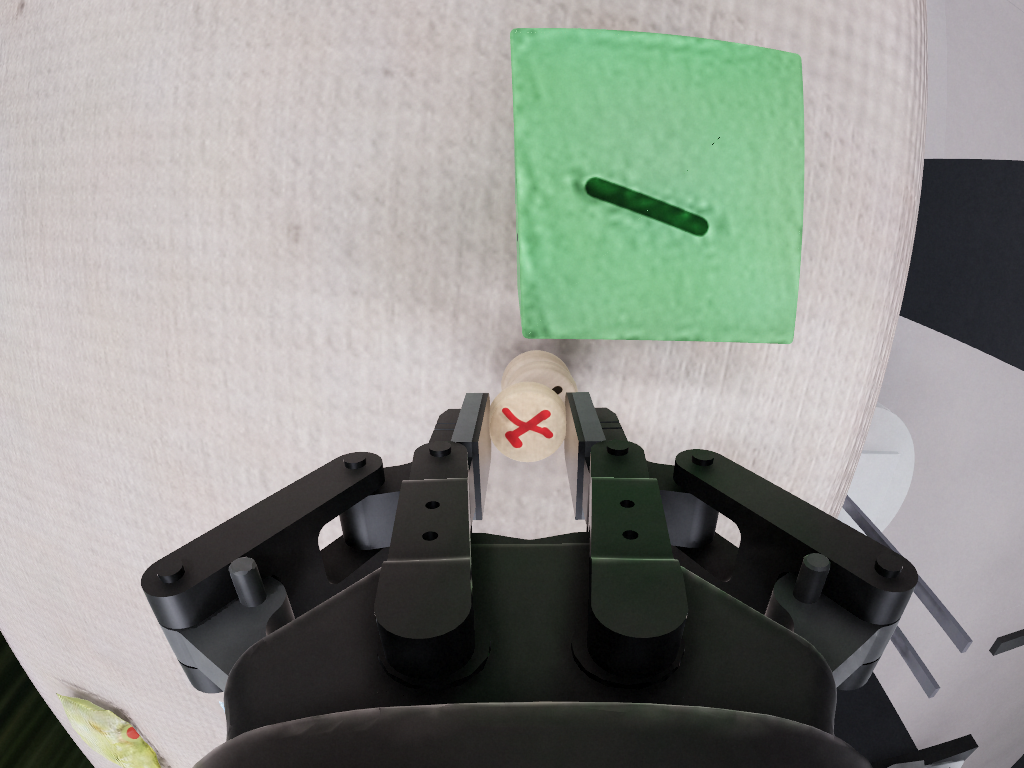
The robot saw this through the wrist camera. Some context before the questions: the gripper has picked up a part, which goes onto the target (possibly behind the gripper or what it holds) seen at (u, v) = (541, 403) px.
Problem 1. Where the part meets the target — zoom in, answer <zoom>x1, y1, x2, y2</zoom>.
<zoom>460, 280, 650, 470</zoom>
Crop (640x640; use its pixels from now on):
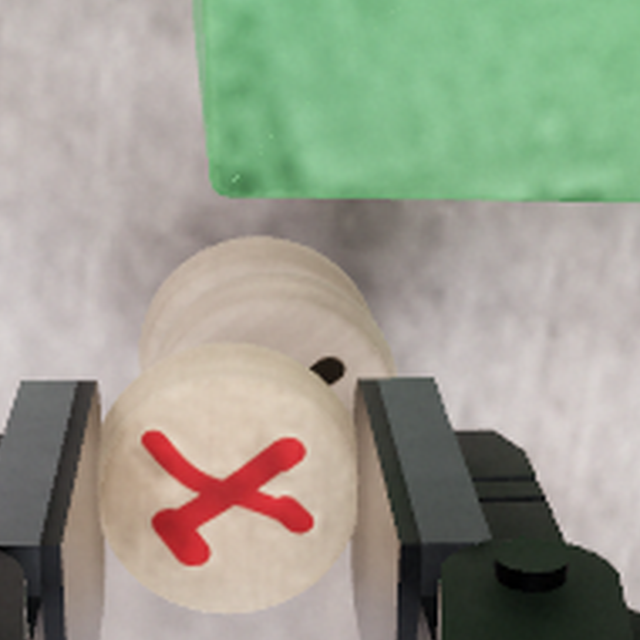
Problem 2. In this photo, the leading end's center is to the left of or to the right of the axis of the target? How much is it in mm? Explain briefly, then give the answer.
Leading end at [227, 457], target at [274, 415]
Gap along the axis ≈ 5.9 mm
Pushed straight on, it lands at [227, 432]
Its miss has a component of 48.1 px to the left
Scale that way ≈ 10.41 px/mm
Offset = 48.1 / 10.41 = 4.6 mm
Final answer: 4.6 mm left
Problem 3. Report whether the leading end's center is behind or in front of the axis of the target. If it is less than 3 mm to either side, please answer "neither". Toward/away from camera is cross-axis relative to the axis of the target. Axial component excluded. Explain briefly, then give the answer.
Leading end at [227, 457], target at [274, 415]
Gap along the axis ≈ 5.9 mm
Pushed straight on, it lands at [227, 432]
Its miss has a component of 14.8 px away from the viewer
Scale that way ≈ 9.64 px/mm
Offset = 14.8 / 9.64 = 1.5 mm
Final answer: neither
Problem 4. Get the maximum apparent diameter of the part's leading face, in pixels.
253
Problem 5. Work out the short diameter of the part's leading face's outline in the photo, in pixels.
232
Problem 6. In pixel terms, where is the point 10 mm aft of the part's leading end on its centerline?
[228, 500]
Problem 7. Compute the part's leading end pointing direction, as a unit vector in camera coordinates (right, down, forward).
[0.02, -0.33, 0.94]
